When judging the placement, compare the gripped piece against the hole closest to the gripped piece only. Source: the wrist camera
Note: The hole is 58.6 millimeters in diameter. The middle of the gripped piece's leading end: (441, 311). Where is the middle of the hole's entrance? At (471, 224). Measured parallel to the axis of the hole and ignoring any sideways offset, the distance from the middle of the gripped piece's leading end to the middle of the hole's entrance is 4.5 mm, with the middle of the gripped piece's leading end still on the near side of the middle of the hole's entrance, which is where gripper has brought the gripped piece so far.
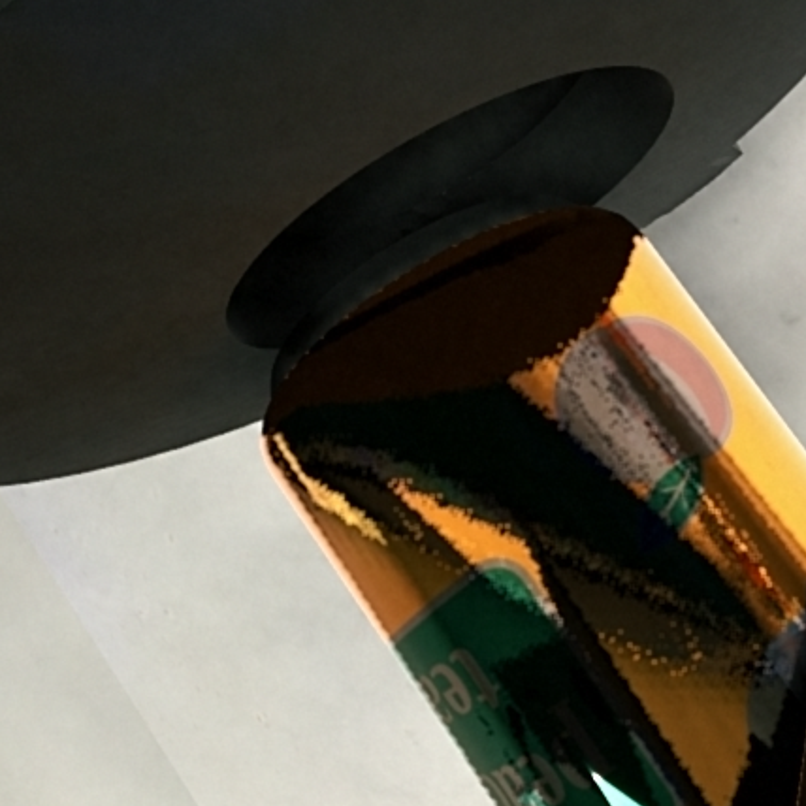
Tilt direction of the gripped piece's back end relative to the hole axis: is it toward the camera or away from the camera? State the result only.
Toward
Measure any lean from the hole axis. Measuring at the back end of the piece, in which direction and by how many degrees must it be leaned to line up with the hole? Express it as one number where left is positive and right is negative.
+3°
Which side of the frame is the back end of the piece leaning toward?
Right
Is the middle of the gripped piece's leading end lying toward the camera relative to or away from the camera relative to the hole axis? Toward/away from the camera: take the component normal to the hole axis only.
Away
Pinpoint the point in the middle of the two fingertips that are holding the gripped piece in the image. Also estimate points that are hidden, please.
(746, 637)
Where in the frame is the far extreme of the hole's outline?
(491, 274)
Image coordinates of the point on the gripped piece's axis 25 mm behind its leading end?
(543, 455)
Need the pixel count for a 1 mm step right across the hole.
8.2
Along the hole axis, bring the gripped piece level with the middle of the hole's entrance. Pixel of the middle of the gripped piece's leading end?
(424, 283)
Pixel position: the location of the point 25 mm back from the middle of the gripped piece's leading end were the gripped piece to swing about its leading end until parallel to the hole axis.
(537, 462)
